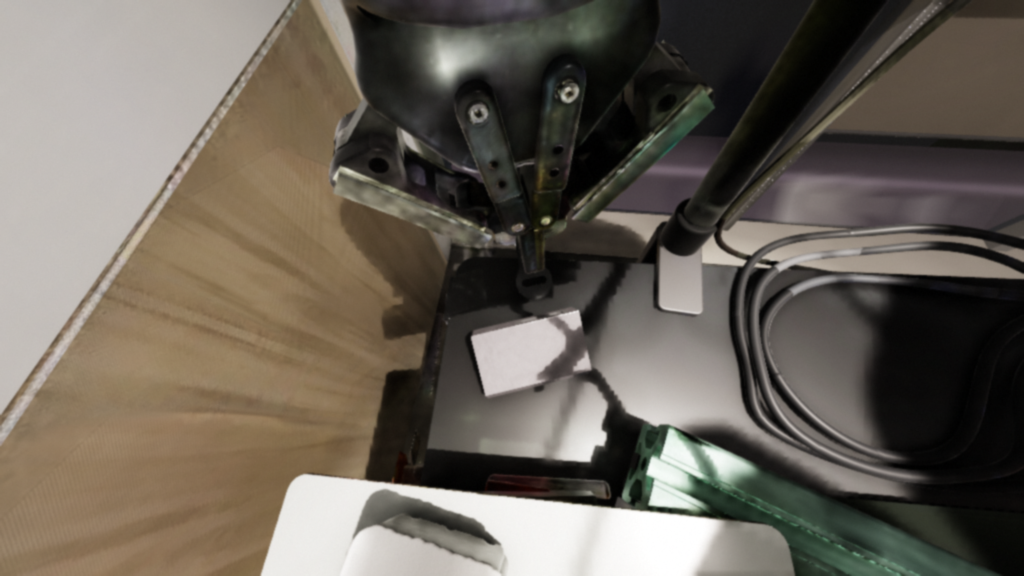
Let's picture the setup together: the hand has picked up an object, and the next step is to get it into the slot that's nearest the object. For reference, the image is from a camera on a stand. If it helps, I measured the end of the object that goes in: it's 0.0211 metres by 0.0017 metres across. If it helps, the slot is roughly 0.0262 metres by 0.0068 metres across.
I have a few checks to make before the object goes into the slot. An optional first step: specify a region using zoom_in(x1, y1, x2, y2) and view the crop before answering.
zoom_in(490, 250, 590, 350)
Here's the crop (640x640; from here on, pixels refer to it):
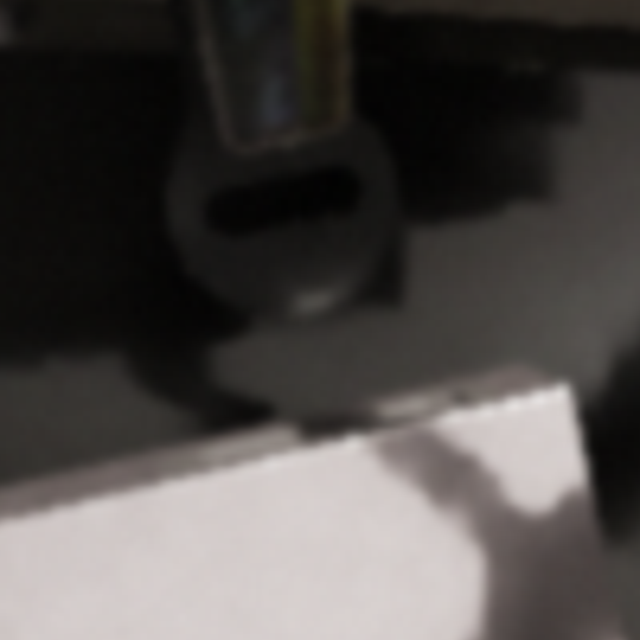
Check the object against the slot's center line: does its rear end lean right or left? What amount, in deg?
Right, 0.7 deg
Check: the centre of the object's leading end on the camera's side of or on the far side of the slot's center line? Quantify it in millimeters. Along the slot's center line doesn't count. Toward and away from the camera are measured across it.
Hard to tell from this view: somewhere between 13.0 mm to the camera's side and 1.0 mm to the camera's side. A closer look or another angle would help.
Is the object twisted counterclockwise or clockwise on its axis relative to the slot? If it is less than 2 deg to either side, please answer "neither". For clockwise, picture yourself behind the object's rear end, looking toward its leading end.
Clockwise
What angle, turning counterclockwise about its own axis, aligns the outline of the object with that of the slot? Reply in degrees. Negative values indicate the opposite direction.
+8.5
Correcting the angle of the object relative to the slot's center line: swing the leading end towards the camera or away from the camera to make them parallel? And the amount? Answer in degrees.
Towards, 0.8 deg
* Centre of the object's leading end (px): [305, 314]
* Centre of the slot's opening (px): [325, 427]
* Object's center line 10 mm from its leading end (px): [283, 208]
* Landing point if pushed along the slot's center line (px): [332, 431]
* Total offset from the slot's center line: 2.4 mm
